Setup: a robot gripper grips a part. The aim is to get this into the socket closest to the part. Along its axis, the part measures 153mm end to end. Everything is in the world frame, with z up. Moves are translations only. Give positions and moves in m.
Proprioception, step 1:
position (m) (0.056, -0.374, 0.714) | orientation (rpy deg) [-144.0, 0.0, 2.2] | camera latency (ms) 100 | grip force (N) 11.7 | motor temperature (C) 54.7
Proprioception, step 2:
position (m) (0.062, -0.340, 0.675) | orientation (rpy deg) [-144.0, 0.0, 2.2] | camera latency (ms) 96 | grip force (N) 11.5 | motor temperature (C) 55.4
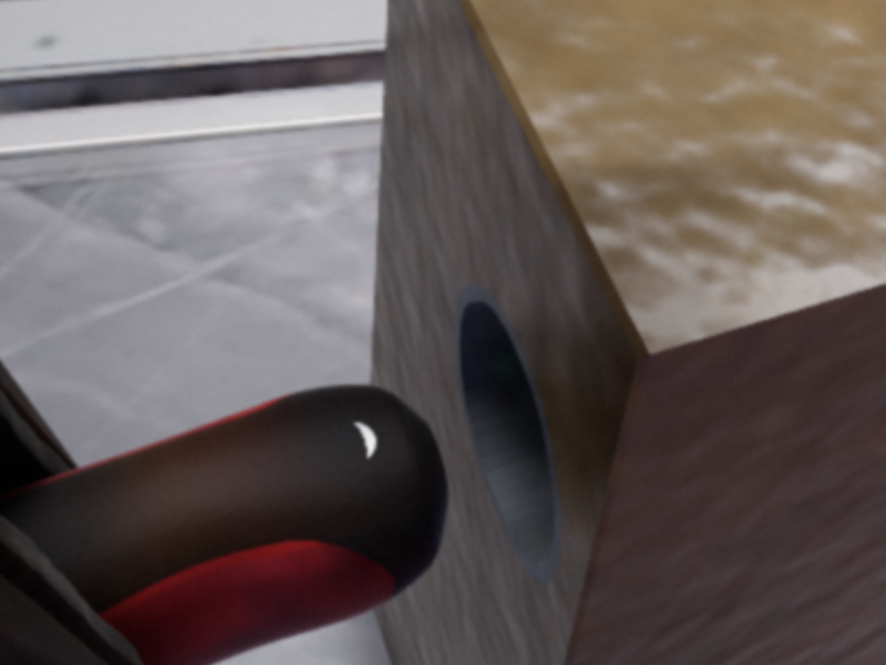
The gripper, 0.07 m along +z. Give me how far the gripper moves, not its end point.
(0.000, 0.000, 0.070)
